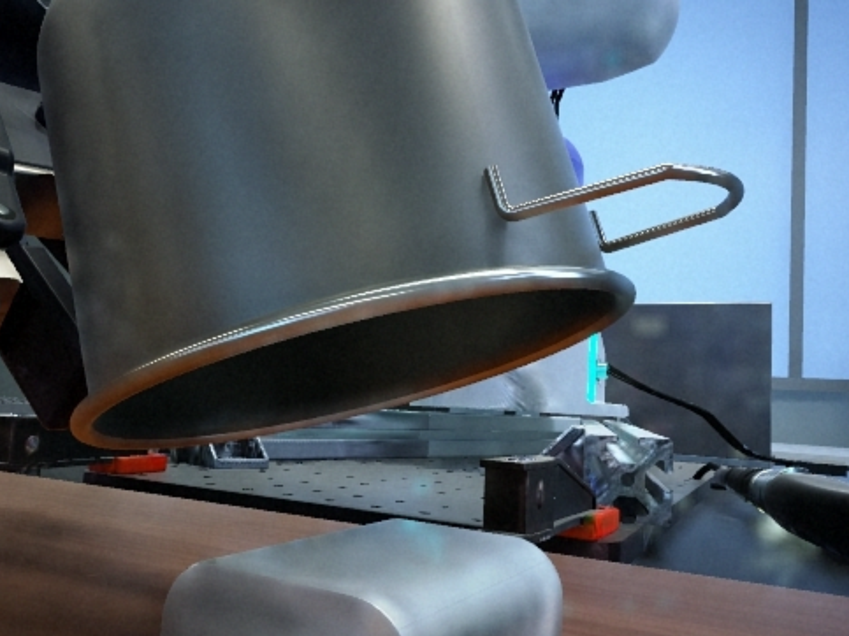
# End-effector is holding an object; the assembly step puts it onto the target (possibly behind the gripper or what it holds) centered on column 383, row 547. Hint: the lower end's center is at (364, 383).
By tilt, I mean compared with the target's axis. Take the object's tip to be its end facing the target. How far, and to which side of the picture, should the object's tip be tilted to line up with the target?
17° to the left

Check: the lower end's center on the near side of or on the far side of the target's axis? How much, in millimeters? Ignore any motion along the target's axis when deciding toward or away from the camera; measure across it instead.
23.6 mm to the far side

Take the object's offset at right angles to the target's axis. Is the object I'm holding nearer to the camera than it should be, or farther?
It's farther than it should be.

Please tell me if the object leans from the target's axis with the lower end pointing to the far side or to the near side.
near side

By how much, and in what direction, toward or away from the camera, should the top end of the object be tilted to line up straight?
8° toward the camera

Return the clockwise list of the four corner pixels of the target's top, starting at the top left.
(185, 556), (384, 515), (540, 539), (382, 601)

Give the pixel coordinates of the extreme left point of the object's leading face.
(85, 449)

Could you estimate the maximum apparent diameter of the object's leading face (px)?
583

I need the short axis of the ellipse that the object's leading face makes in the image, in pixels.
97

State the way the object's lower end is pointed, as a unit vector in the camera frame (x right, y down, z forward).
[0.24, 0.95, -0.20]

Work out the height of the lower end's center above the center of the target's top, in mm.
23.9

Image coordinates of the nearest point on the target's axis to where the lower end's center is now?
(393, 383)

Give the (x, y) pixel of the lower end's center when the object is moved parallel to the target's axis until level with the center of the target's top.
(356, 518)

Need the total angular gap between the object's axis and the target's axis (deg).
19
